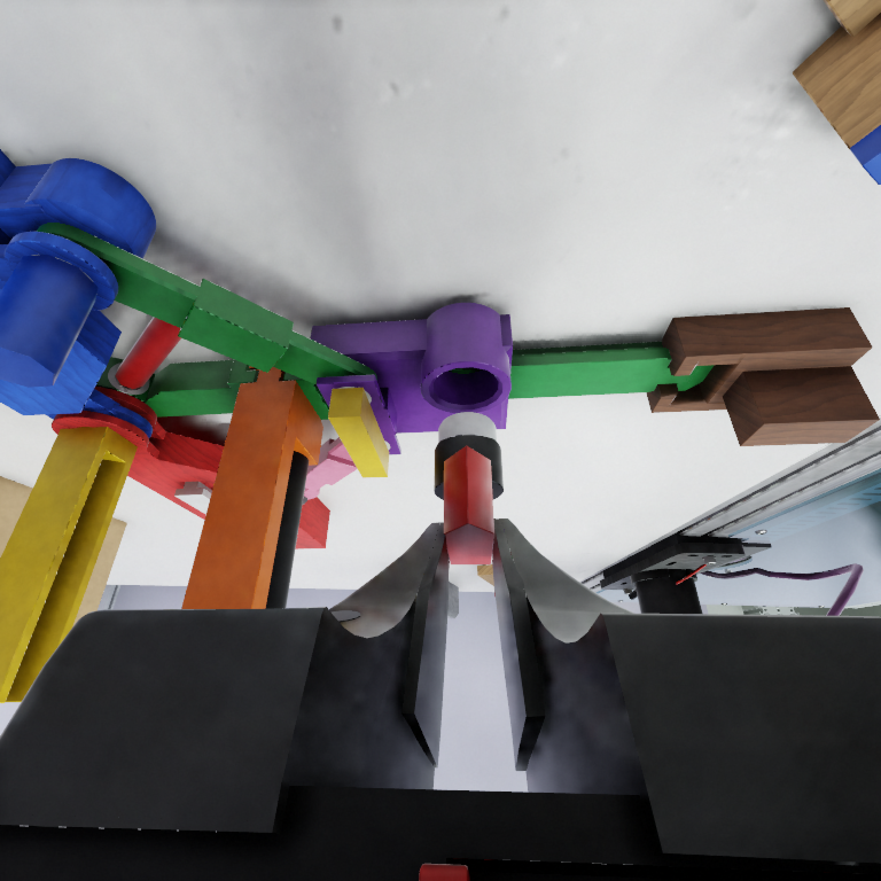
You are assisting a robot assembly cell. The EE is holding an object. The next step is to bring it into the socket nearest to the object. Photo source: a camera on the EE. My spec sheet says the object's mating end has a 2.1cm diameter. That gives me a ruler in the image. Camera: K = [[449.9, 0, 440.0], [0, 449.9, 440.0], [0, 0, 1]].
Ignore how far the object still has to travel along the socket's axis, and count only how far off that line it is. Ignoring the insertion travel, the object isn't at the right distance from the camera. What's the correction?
Bring it closer to the camera.
